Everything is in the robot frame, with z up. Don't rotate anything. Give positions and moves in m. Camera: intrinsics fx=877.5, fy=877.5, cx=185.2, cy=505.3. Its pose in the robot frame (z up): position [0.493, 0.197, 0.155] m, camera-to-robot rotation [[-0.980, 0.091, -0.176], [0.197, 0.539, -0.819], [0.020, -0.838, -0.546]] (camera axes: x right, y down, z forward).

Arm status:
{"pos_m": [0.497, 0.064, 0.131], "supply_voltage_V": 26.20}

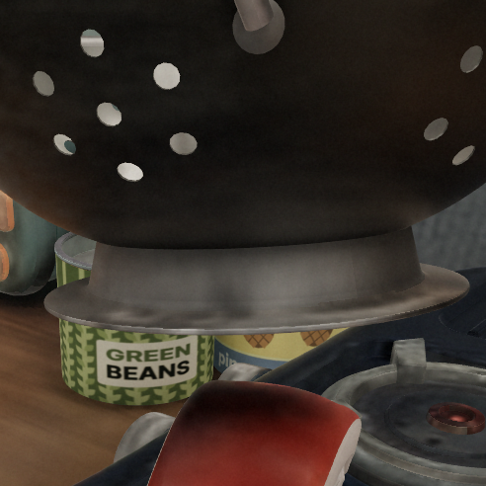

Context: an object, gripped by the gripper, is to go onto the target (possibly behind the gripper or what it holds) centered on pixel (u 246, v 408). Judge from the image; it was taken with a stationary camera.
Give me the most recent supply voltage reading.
26.20 V
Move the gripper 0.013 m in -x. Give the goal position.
[0.484, 0.064, 0.131]
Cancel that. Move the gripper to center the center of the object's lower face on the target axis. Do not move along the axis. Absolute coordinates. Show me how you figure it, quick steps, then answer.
Now at [0.497, 0.064, 0.131]
Move by [-0.001, -0.004, 0.000]
x: 0.497 - 0.001 = 0.496
y: 0.064 - 0.004 = 0.060
z: 0.131 + 0.000 = 0.131
=> [0.496, 0.060, 0.131]
